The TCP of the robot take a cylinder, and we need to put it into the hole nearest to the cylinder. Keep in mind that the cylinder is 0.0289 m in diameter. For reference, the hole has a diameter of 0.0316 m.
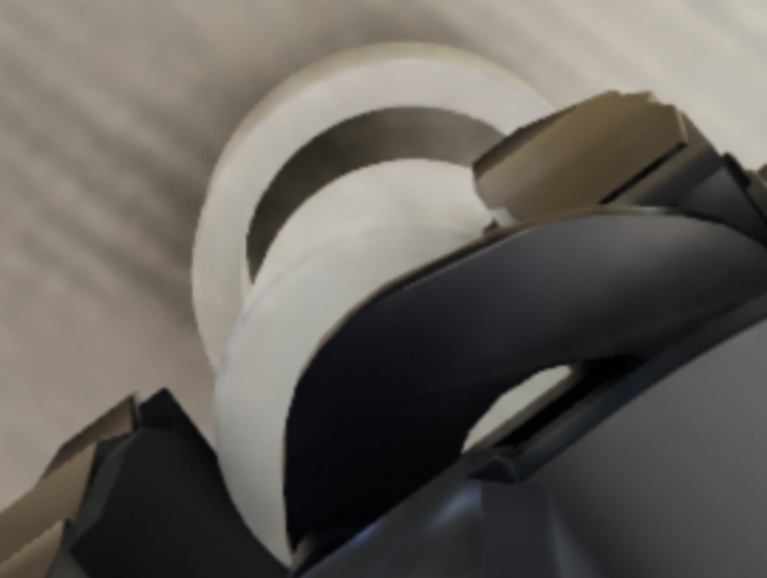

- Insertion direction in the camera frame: [-0.13, -0.05, 0.99]

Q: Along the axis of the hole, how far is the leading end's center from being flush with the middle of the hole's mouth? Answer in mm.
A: Can't tell exactly when looking along the axis: probably 0 to 13 mm. A look from the side would settle it.
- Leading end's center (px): (414, 319)
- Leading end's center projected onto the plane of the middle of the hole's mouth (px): (408, 291)

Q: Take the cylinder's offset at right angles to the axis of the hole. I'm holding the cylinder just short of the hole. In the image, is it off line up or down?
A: down

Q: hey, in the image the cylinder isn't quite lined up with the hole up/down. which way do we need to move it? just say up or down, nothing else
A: up
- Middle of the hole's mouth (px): (410, 273)
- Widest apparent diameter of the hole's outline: 340 px
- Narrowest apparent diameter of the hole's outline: 328 px
